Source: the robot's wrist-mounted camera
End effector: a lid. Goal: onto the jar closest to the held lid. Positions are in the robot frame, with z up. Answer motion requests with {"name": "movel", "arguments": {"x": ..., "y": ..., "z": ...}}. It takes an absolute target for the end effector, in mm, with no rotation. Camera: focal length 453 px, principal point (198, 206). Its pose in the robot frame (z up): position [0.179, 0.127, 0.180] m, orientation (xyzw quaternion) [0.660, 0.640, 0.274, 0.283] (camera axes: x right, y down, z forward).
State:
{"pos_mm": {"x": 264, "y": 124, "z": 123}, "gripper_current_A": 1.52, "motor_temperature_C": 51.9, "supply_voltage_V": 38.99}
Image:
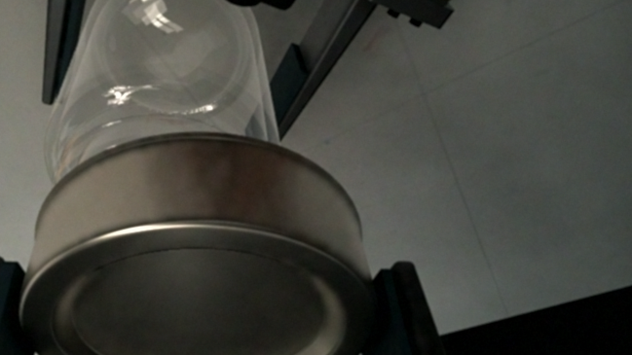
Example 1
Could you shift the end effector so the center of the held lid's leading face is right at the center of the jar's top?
{"name": "movel", "arguments": {"x": 276, "y": 112, "z": 101}}

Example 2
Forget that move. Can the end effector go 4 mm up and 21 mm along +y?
{"name": "movel", "arguments": {"x": 264, "y": 145, "z": 127}}
